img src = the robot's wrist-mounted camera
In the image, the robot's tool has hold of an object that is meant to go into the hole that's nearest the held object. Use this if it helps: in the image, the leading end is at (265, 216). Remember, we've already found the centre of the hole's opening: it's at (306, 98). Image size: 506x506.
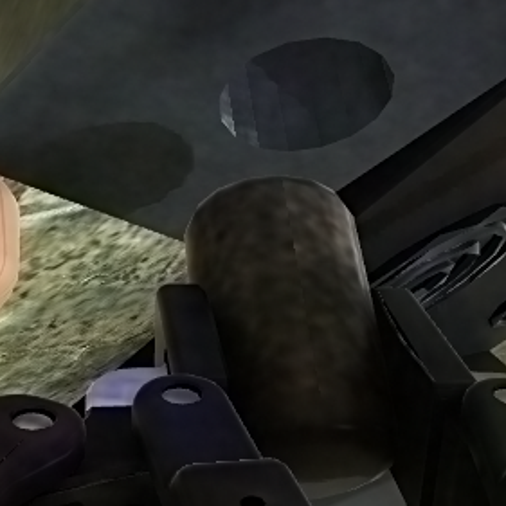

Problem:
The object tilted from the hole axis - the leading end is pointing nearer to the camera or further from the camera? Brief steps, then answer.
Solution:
If it were straight, the object would be seen about 57° from end-on
It's seen about 55° from end-on
Its tail end leans 57 - 55 = 2° nearer to the camera, so its leading end points further from the camera
Final answer: further

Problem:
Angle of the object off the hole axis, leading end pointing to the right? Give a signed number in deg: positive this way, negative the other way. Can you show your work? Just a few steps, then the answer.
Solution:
Leading end at (265, 216)
30 mm back along its center line: (287, 368)
If it were straight, that would be at (291, 371)
The difference has a component of 3.5 px to the left
At about 6.27 px/mm, that's 3.5 / 6.27 = 0.6 mm
Its tail end leans asin(0.6 / 30) = 1° that way, so its leading end points to the right
Final answer: 1

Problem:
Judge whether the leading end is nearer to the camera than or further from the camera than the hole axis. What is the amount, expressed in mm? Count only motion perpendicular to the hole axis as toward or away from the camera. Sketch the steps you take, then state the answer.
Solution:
Leading end at (265, 216), hole at (306, 98)
Gap along the axis ≈ 23.5 mm
Pushed straight in, it lands at (248, 113)
Its miss has a component of 4.1 px further from the camera
Scale that way ≈ 3.33 px/mm
Offset = 4.1 / 3.33 = 1.2 mm
Final answer: 1.2 mm further

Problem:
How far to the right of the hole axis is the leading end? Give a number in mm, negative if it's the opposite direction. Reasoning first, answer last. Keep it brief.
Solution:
Leading end at (265, 216), hole at (306, 98)
Gap along the axis ≈ 23.5 mm
Pushed straight in, it lands at (248, 113)
Its miss has a component of 59.1 px to the left
Scale that way ≈ 5.39 px/mm
Offset = 59.1 / 5.39 = 11.0 mm
Final answer: -11.0
